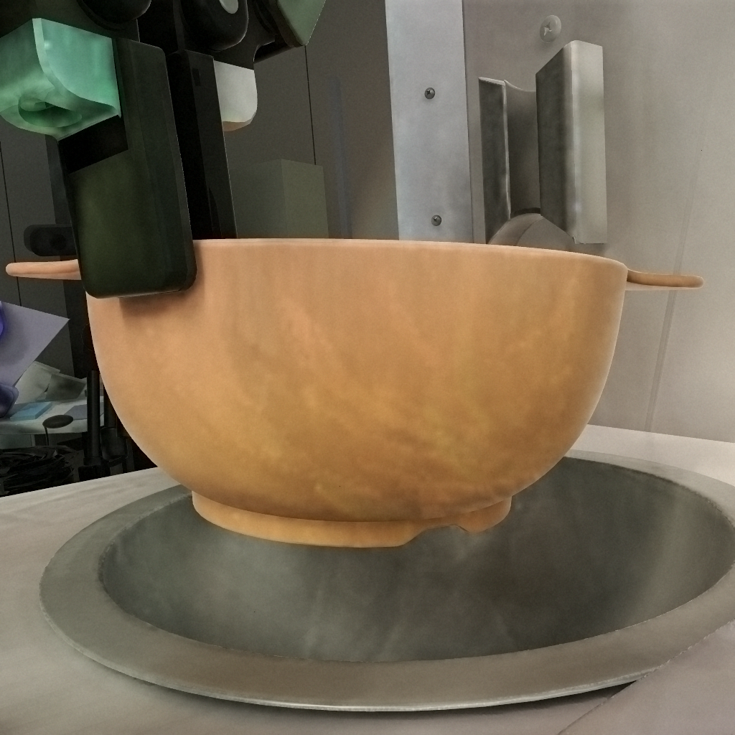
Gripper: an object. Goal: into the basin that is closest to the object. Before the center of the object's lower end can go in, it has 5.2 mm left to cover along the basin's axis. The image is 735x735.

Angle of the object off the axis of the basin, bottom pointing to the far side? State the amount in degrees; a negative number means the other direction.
-1
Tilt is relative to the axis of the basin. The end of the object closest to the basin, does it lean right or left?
It leans left.
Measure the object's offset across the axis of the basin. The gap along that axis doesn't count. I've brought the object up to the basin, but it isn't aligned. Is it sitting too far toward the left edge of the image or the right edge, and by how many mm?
The left edge, 14 mm
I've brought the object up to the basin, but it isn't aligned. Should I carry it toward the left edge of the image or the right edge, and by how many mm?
The right edge, 14 mm
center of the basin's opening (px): (411, 516)
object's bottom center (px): (352, 499)
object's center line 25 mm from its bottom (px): (354, 396)
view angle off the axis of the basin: 73°
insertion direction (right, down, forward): [0.06, 0.99, 0.10]
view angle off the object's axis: 75°
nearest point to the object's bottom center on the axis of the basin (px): (409, 495)
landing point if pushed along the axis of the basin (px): (353, 519)
